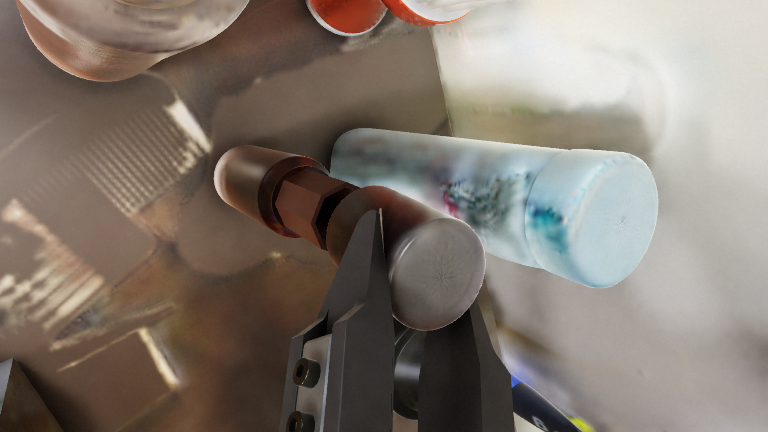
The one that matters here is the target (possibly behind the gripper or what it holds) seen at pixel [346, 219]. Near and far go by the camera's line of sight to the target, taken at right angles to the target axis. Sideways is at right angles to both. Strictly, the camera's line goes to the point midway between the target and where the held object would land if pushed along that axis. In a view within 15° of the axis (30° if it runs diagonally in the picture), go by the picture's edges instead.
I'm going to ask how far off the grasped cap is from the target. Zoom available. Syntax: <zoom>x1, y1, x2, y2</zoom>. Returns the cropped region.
<zoom>270, 130, 470, 330</zoom>
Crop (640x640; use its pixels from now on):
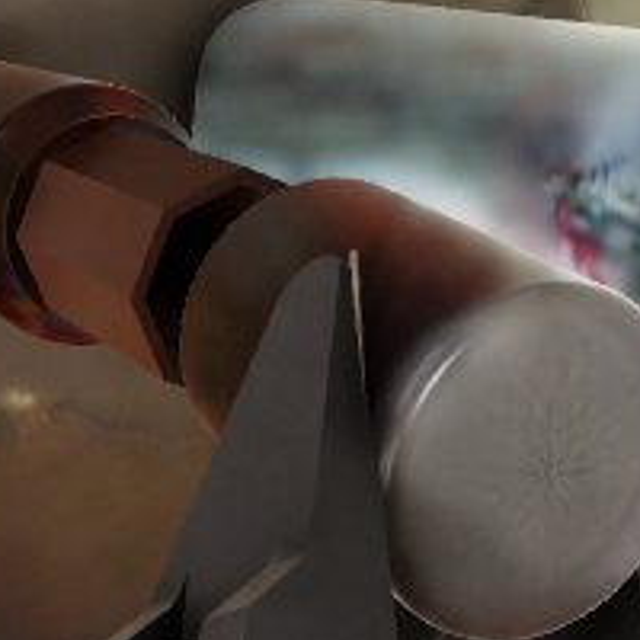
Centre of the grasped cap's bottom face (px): (321, 327)
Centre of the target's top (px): (244, 287)
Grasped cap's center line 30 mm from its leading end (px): (494, 435)
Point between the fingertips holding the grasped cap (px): (464, 322)
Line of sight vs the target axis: 29 degrees
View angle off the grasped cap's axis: 32 degrees
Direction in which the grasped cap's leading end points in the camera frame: [-0.47, -0.26, 0.84]
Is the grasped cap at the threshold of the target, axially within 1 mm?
No
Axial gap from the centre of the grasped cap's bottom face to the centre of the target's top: 12.3 mm
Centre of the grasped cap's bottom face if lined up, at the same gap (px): (302, 314)
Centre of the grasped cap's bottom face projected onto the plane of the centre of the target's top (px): (262, 300)
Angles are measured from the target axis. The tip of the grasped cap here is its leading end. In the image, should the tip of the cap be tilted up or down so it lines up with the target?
down
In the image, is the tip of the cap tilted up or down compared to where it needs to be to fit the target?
up
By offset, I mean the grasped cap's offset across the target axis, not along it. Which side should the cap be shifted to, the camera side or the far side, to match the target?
The camera side, 2.5 mm.
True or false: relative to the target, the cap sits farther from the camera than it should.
True
